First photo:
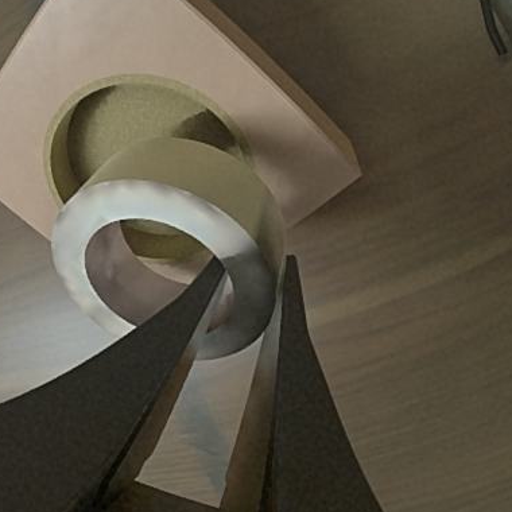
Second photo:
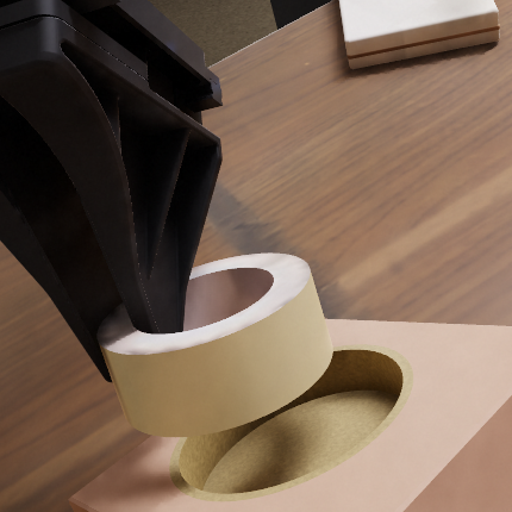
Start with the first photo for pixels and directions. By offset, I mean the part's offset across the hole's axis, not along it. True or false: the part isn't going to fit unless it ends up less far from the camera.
True
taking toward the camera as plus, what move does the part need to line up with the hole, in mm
+4.5 mm
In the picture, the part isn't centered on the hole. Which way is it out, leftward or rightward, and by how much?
Rightward, 18.6 mm
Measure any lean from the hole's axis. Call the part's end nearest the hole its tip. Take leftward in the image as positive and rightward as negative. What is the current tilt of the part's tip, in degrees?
-8°
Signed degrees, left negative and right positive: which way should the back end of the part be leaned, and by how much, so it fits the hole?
+8°
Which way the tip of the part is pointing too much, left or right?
It points too much to the right.
